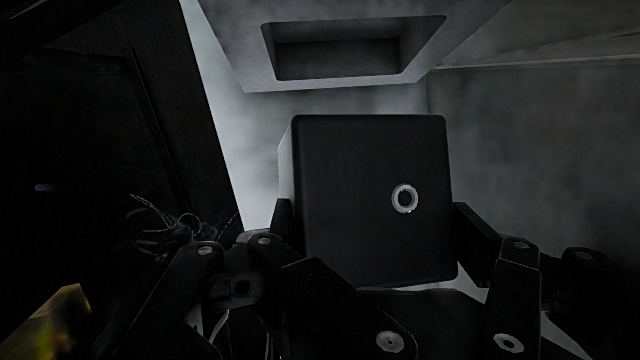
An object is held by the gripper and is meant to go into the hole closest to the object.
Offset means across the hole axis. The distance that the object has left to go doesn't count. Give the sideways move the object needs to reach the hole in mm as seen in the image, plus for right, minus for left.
+1 mm
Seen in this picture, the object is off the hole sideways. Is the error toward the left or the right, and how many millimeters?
Toward the left, 1 mm
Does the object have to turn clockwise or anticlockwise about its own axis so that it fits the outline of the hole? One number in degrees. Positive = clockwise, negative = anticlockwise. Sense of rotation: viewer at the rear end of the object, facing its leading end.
-10
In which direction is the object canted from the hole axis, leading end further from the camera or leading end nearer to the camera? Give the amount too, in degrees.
further, 3°
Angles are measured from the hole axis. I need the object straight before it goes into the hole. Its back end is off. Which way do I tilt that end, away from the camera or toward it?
Away from the camera.
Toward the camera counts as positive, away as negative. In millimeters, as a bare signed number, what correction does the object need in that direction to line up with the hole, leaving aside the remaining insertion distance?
15
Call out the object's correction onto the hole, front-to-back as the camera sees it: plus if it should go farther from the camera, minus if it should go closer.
-15 mm
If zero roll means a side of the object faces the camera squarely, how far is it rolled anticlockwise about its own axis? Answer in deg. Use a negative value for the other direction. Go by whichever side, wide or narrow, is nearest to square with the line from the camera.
-21
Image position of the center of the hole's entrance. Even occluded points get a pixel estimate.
(346, 54)
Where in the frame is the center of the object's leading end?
(350, 130)
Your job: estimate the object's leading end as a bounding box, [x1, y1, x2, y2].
[273, 112, 452, 144]
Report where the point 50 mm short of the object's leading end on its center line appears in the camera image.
(357, 223)
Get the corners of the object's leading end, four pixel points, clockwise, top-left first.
(293, 112), (452, 112), (386, 141), (273, 144)
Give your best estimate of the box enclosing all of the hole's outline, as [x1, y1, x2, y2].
[260, 14, 457, 81]
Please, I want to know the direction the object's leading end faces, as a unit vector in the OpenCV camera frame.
[-0.07, -1.00, 0.07]
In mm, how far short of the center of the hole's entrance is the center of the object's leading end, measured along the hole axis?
36 mm
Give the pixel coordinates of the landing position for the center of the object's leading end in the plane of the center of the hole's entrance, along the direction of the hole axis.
(345, 64)
